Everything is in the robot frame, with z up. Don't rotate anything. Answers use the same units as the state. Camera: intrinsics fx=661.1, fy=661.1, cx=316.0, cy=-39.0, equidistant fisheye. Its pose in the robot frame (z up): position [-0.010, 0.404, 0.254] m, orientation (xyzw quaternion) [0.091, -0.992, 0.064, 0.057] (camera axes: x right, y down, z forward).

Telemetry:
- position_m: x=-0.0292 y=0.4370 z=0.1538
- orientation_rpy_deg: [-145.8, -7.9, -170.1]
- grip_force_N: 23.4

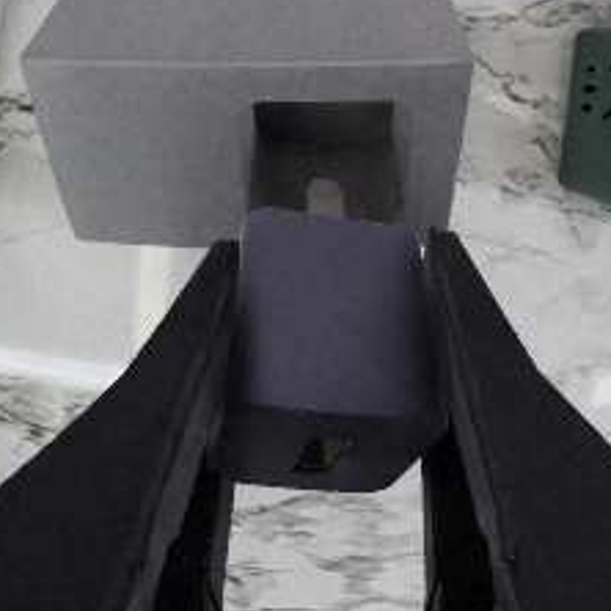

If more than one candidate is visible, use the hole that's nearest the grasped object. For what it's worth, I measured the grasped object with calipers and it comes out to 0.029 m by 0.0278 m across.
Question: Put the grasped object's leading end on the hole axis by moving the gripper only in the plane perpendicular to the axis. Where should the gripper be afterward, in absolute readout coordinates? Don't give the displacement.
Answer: x=-0.0308 y=0.4361 z=0.1544
